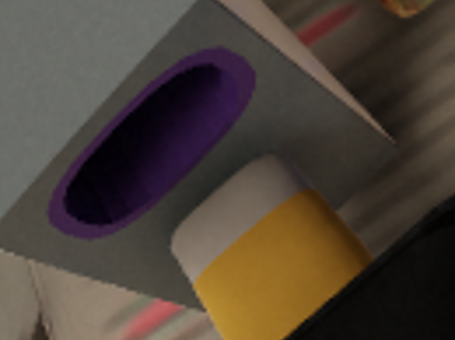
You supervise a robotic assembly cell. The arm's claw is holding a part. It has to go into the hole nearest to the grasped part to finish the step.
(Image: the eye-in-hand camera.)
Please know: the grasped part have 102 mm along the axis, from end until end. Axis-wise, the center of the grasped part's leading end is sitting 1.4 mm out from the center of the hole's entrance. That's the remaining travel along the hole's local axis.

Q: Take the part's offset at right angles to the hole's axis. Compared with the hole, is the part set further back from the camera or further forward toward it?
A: Further back

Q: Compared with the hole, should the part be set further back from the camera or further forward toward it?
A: Further forward

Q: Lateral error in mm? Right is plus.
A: 5.3 mm

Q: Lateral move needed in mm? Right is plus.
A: -5.3 mm

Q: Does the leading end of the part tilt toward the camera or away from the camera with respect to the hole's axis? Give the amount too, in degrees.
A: Toward, 11°

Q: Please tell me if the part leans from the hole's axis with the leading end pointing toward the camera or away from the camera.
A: Toward

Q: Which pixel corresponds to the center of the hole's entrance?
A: (151, 148)

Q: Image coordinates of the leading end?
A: (226, 197)

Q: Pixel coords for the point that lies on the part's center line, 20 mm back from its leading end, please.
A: (292, 291)

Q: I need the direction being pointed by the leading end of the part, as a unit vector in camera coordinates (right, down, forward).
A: [-0.57, -0.71, 0.40]

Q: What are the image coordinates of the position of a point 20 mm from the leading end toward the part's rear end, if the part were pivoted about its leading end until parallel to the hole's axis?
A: (288, 282)

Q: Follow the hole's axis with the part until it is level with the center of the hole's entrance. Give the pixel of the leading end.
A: (222, 191)
